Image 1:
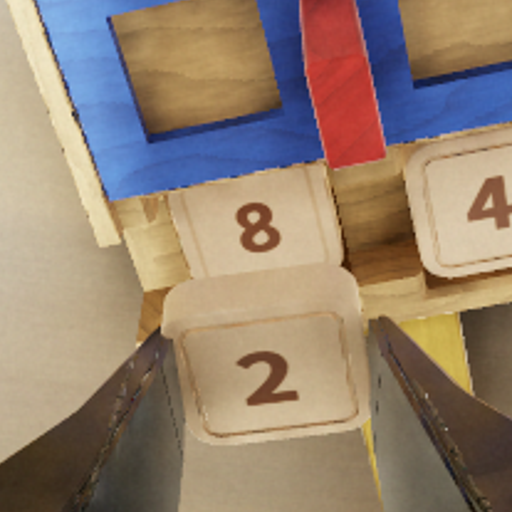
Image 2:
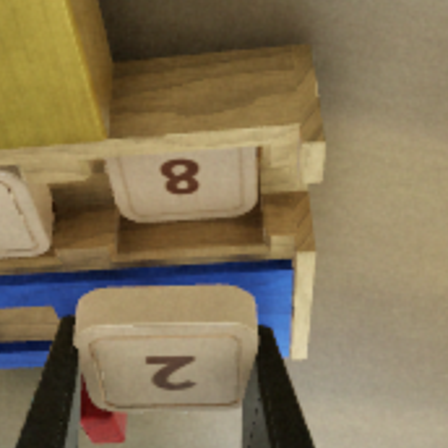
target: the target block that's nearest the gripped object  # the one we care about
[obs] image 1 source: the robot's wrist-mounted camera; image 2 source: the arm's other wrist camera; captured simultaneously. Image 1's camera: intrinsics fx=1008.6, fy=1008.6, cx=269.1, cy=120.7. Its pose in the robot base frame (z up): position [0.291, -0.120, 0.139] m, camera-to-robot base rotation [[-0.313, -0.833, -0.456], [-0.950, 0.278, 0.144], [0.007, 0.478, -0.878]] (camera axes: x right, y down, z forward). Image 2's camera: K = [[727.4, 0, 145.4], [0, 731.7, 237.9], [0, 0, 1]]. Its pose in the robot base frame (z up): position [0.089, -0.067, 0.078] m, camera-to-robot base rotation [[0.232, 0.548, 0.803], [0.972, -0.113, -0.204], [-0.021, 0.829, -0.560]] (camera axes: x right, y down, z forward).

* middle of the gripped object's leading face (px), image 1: (269, 338)
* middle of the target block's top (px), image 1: (255, 227)
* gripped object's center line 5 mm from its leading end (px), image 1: (270, 363)
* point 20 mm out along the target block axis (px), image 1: (255, 298)
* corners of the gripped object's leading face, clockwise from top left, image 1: (156, 281), (352, 255), (373, 390), (196, 412)
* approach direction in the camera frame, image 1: [-0.01, -0.48, 0.88]
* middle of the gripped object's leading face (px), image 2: (168, 333)
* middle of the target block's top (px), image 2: (182, 178)
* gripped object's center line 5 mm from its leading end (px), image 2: (168, 360)
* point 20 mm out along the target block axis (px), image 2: (183, 268)
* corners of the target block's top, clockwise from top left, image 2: (93, 133), (256, 119), (259, 216), (121, 225)
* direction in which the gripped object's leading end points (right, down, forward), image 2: [0.02, -0.77, 0.63]
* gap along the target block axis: 31.7 mm
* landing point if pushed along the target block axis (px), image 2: (169, 183)
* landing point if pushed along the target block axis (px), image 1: (268, 218)

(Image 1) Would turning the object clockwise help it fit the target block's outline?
No.

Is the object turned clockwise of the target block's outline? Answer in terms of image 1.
Yes.

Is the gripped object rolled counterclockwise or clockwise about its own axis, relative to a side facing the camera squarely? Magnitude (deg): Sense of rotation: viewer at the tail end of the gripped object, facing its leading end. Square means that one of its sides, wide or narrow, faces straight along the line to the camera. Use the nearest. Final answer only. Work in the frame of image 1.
counterclockwise, 8°

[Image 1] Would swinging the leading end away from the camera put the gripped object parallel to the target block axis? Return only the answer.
yes

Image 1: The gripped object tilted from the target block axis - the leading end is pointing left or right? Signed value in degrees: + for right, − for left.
-1

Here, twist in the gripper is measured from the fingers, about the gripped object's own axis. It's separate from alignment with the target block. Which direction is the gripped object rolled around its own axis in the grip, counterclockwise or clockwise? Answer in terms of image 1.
counterclockwise

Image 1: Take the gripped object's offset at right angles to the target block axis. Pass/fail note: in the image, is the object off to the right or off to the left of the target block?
Off to the right

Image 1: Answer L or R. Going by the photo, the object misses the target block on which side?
R

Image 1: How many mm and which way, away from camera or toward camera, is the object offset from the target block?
1.9 mm toward the camera.

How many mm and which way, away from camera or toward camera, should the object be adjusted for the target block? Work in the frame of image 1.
1.9 mm away from the camera.
